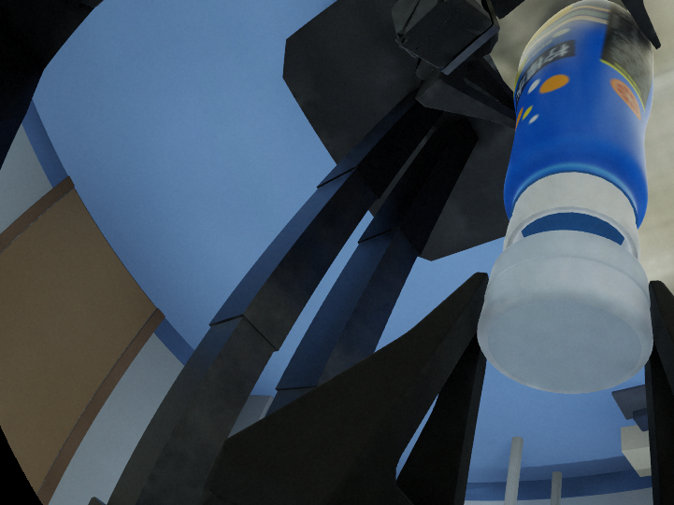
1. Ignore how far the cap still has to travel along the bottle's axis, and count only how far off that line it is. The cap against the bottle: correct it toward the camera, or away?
toward the camera

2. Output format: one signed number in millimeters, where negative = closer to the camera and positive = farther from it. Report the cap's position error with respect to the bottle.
7.8
